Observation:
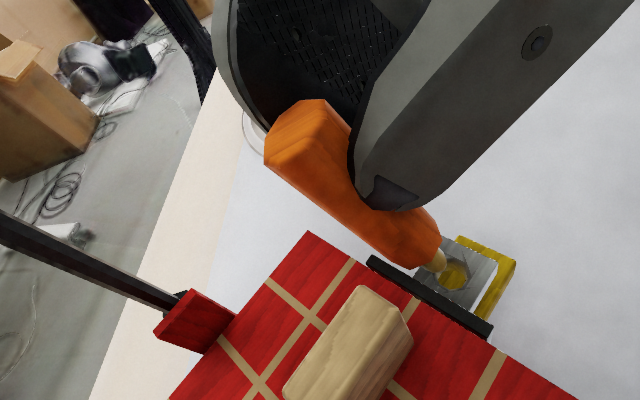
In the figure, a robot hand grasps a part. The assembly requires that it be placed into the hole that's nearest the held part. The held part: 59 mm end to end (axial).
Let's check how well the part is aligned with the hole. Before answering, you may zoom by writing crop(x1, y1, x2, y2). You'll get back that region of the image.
crop(380, 180, 520, 320)
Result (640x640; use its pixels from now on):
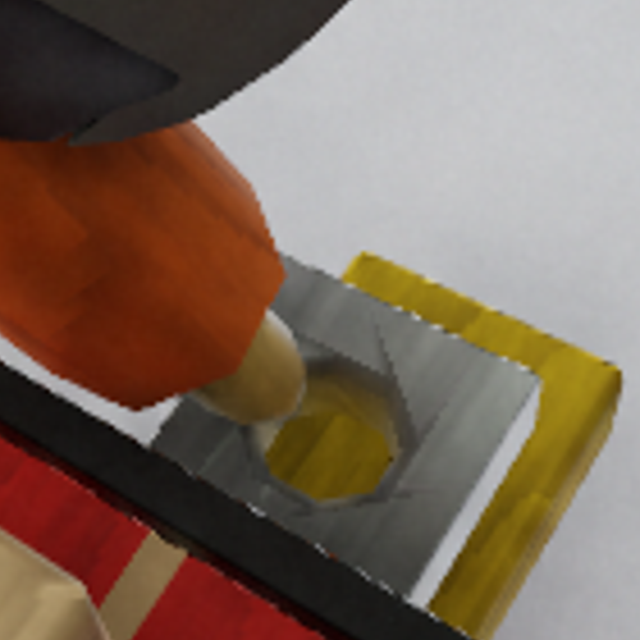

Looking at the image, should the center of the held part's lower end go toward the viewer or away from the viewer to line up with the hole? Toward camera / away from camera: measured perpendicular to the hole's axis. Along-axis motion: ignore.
Toward

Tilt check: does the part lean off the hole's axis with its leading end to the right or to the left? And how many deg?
19° right

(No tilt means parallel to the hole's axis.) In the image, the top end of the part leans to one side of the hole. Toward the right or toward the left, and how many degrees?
Toward the left, 19°

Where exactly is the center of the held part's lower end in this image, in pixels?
(275, 395)

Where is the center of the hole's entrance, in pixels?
(326, 429)

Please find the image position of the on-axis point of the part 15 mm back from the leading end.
(160, 289)

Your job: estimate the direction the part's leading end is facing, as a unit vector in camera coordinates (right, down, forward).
[0.62, 0.49, 0.62]

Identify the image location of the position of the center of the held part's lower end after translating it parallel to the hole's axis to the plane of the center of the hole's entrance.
(276, 403)
